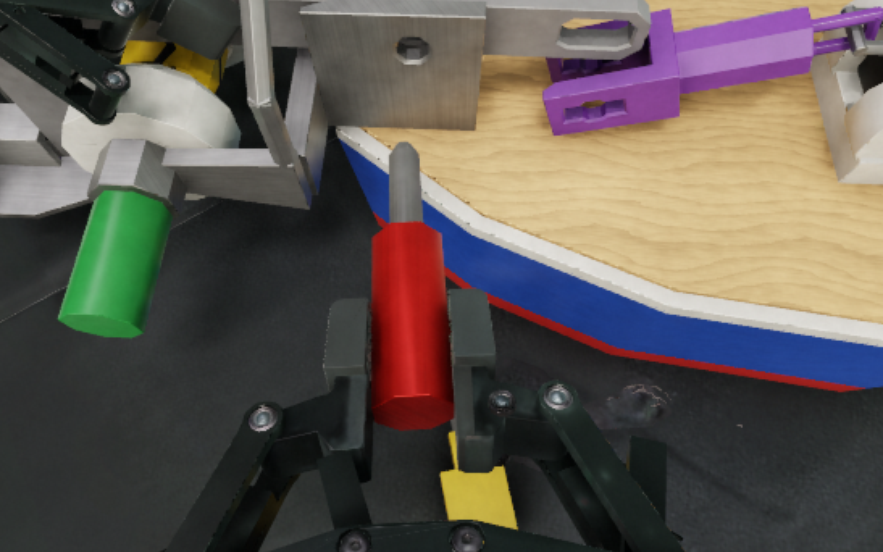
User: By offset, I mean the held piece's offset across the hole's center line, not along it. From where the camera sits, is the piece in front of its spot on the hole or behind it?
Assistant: behind
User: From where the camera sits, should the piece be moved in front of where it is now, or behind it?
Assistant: in front
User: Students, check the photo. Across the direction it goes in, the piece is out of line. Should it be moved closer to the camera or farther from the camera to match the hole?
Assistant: Closer
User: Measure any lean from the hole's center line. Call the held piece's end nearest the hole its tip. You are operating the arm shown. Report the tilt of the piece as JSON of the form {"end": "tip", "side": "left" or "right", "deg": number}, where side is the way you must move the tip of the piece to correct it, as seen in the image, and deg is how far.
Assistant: {"end": "tip", "side": "right", "deg": 5.0}
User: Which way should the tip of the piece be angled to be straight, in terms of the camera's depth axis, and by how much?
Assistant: Toward the camera, 14.3°
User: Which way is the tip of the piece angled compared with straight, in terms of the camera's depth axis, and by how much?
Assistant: Away from the camera, 14.3°
